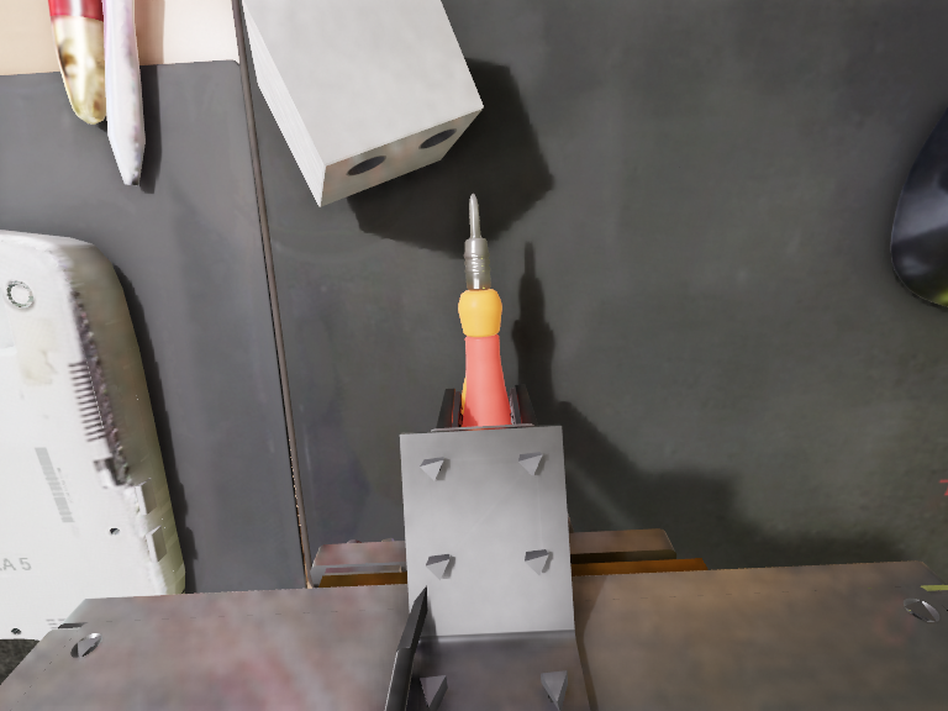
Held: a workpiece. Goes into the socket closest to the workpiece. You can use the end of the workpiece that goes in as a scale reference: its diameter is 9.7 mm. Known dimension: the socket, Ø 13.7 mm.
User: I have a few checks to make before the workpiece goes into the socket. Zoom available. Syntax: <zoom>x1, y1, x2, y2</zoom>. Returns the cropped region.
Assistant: <zoom>360, 40, 570, 250</zoom>
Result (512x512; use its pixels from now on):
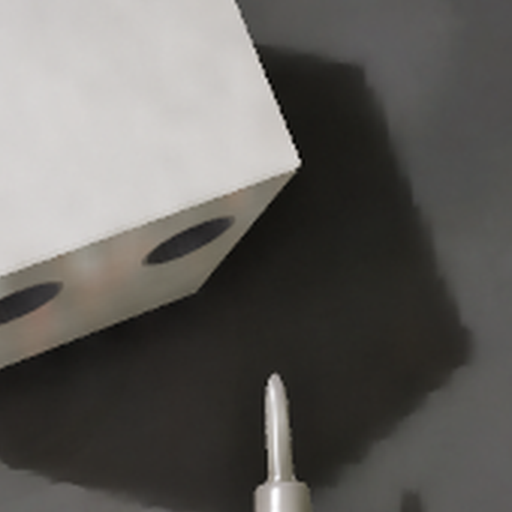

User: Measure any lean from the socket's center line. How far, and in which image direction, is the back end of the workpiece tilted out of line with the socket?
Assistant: 20° to the left
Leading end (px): (274, 374)
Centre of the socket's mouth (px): (188, 241)
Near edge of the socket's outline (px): (183, 231)
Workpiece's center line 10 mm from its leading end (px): (278, 442)
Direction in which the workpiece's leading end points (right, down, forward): [-0.07, -0.98, -0.21]
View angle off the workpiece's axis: 83°
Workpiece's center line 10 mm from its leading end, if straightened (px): (301, 437)
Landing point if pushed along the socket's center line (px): (212, 229)
